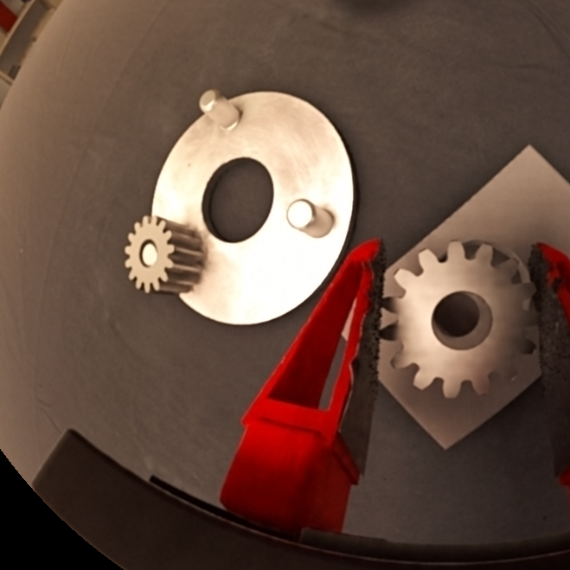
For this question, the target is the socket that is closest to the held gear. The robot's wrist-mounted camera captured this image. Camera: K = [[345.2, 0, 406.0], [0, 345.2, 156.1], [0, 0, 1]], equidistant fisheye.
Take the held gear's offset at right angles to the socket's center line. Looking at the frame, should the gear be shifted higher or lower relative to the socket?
Higher
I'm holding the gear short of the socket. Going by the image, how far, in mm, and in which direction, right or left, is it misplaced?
10.6 mm, left
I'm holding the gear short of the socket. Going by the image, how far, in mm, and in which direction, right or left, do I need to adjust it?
10.6 mm, right
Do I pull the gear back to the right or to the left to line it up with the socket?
right
